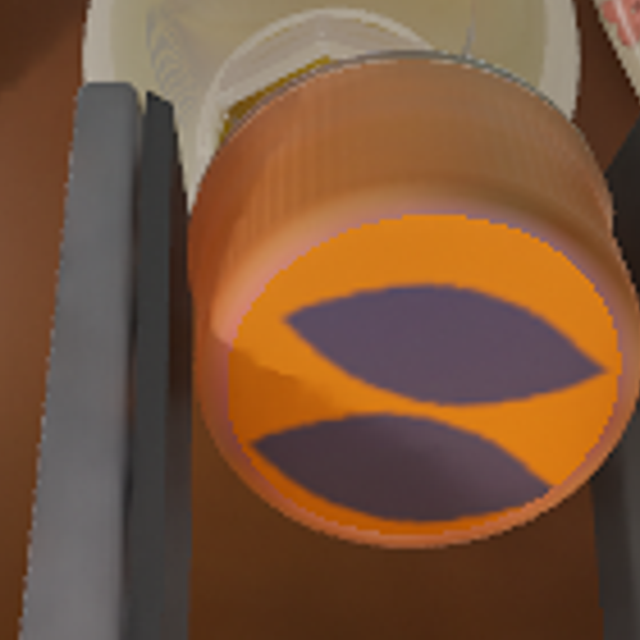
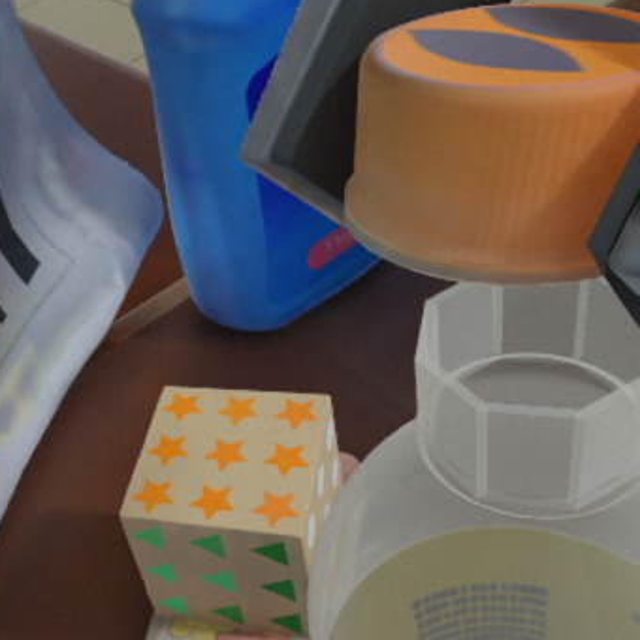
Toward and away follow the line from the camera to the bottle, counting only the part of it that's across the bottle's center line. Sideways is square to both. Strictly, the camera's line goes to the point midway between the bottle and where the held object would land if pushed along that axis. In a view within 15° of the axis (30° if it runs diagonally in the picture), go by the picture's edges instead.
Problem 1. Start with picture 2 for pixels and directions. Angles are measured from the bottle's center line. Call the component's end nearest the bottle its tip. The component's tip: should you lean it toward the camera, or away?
away

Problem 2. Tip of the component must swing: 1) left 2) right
2

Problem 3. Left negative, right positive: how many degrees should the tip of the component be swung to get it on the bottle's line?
4°

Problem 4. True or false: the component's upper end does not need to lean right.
true

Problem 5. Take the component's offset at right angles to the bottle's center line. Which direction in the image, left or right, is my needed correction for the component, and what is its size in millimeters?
Right, 4.3 mm

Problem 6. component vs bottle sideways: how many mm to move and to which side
4.3 mm, right

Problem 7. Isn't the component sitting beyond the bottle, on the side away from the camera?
Yes

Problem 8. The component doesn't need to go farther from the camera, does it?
No, it doesn't.
